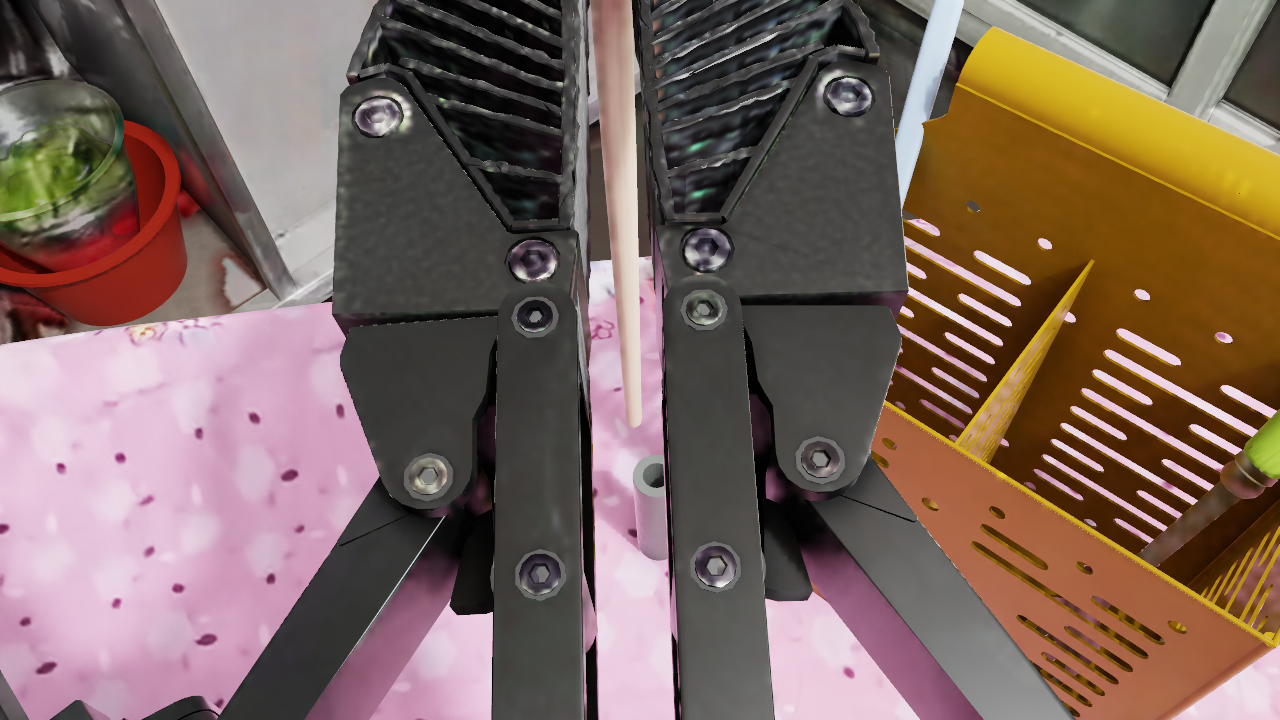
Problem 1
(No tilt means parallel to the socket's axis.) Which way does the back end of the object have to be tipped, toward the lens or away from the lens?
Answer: Away from the lens
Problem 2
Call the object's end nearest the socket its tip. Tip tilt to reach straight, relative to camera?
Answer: 6° toward the camera.
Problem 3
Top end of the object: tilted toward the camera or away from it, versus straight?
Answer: Toward
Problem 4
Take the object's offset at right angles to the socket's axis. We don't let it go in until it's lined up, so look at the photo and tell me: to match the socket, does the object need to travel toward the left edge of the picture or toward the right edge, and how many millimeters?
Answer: Toward the right edge, 6 mm
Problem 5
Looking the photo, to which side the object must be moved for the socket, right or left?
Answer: Right
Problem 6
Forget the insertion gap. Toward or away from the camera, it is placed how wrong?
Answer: Too far away from the camera
